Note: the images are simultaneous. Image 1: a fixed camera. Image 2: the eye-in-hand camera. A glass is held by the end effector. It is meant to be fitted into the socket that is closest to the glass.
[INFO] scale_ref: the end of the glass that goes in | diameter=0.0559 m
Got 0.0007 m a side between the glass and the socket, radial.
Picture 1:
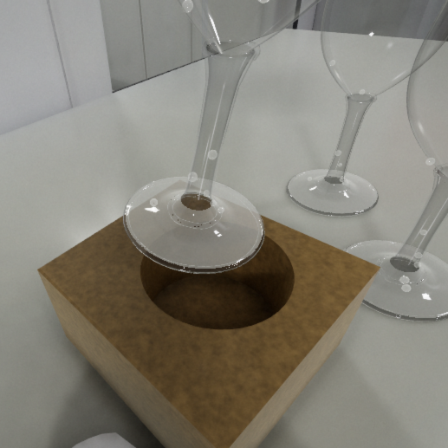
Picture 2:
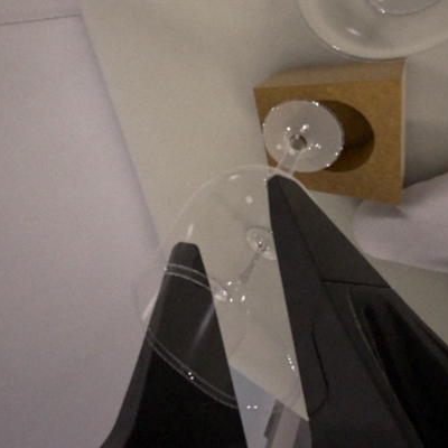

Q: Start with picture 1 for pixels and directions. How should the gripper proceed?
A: Tilt the glass's back end 9° left and 3° away from the camera, pivoting on its leading end. Shift the glass 8.9 mm right and 14.6 mm toward the camera. Then push it straight in.
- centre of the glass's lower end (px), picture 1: (191, 221)
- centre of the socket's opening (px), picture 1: (213, 267)
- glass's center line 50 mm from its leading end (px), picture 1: (218, 98)
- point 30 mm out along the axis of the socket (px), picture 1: (217, 204)
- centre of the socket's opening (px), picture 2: (329, 137)
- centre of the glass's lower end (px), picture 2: (300, 136)
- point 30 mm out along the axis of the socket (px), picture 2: (316, 159)
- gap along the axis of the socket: 10.7 mm
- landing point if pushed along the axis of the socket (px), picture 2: (305, 129)
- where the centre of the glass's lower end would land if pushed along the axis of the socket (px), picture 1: (191, 241)
